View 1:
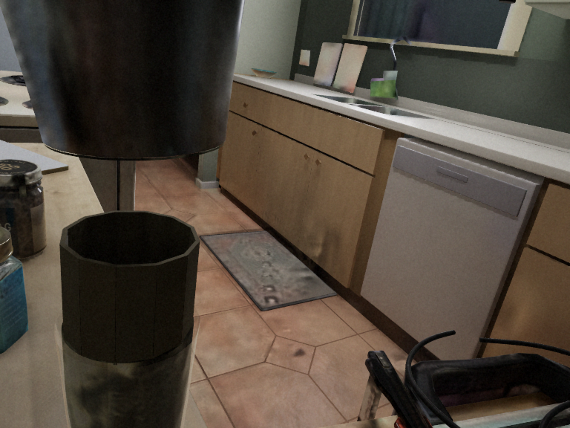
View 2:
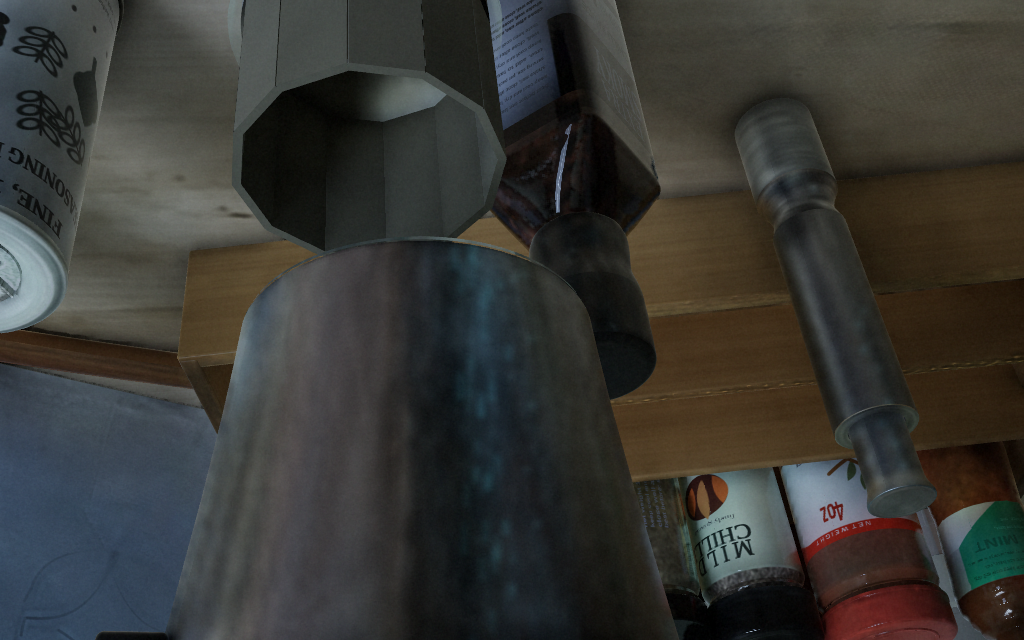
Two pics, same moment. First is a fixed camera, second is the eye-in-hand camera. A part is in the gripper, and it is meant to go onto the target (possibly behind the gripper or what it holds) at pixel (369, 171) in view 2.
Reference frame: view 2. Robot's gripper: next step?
Swing the part's back end 2 degrees to the right and 5 degrees nearer to the camera, pivoting on its leading end. Move the part 6 mm to the left. Then push it straight on.
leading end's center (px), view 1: [139, 139]
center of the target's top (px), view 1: [133, 234]
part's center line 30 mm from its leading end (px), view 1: [132, 24]
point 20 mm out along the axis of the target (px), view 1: [134, 176]
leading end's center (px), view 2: [418, 342]
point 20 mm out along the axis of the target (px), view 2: [371, 269]
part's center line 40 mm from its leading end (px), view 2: [420, 627]
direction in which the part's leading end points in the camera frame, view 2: [-0.05, -0.84, 0.54]
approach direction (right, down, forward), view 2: [-0.09, -0.79, 0.61]
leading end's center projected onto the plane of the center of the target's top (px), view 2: [409, 172]
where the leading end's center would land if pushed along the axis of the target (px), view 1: [136, 243]
